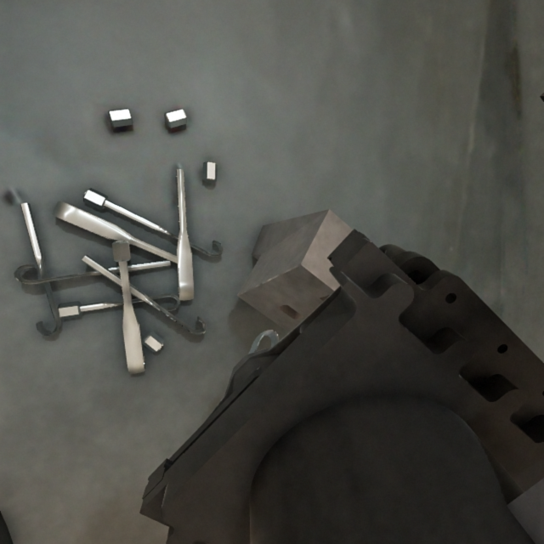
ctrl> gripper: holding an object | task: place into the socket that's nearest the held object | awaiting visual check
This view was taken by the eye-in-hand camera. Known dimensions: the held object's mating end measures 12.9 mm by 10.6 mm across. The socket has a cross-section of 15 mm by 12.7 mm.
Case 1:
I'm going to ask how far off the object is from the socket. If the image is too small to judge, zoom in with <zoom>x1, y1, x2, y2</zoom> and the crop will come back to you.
<zoom>240, 250, 340, 350</zoom>
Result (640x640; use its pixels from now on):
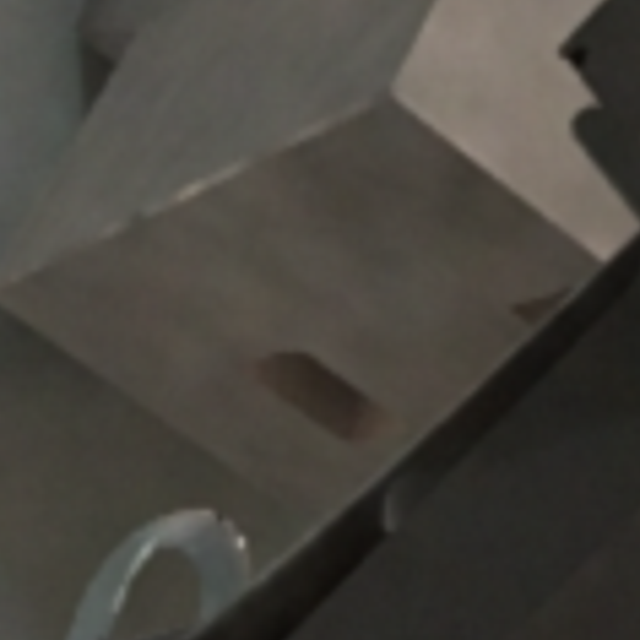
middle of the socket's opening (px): (323, 397)
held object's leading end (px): (206, 525)
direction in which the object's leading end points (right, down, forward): [0.43, -0.75, 0.50]
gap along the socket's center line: 0.0191 m
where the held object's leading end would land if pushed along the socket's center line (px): (291, 359)
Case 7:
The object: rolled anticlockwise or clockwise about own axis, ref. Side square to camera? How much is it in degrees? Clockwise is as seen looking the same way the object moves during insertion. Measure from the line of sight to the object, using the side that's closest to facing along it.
12 deg clockwise
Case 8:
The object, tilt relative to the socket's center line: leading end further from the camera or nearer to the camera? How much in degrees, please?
3 deg further
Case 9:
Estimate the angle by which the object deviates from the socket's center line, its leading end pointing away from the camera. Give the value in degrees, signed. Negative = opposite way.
3
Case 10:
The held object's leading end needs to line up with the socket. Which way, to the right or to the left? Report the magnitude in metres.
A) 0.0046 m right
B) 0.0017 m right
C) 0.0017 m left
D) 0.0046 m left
A
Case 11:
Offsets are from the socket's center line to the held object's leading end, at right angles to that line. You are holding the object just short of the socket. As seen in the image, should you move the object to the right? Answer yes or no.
Yes
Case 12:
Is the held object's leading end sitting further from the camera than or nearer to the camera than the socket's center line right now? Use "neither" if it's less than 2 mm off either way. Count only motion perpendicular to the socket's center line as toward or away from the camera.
nearer
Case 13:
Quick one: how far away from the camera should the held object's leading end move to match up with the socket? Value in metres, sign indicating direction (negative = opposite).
0.0050
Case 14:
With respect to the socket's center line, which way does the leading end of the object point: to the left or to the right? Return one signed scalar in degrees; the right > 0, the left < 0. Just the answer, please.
0
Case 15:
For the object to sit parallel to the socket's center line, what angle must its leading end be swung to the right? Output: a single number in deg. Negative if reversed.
0
